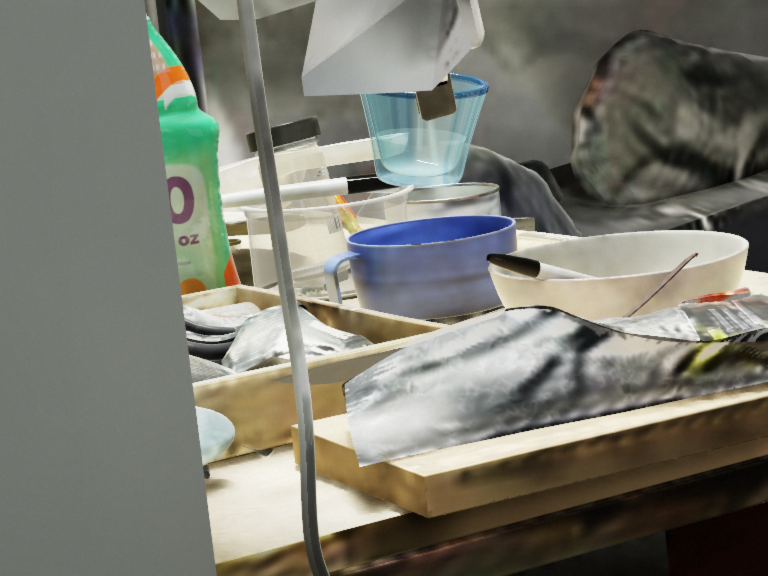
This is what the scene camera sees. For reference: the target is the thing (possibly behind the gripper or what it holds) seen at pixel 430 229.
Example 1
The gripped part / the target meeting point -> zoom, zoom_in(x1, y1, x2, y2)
zoom_in(260, 80, 600, 420)
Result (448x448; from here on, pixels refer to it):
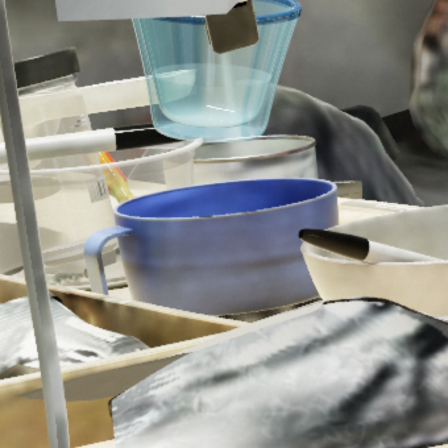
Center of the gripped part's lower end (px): (209, 132)
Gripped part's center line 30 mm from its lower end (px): (211, 68)
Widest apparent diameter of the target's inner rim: 218 px
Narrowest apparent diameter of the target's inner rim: 33 px
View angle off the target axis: 81°
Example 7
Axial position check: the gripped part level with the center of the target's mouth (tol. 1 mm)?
No
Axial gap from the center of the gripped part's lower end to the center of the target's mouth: 0.034 m
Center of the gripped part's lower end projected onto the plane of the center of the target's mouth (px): (217, 203)
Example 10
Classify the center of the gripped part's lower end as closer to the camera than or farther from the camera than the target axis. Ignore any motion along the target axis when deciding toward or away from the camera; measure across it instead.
Closer
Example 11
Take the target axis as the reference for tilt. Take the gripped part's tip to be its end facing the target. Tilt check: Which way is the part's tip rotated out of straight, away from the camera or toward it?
The tip is rotated 5° away from the camera.
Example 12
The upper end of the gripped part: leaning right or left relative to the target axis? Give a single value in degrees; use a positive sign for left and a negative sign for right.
-8
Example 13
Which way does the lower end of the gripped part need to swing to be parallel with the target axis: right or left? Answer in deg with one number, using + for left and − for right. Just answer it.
-8
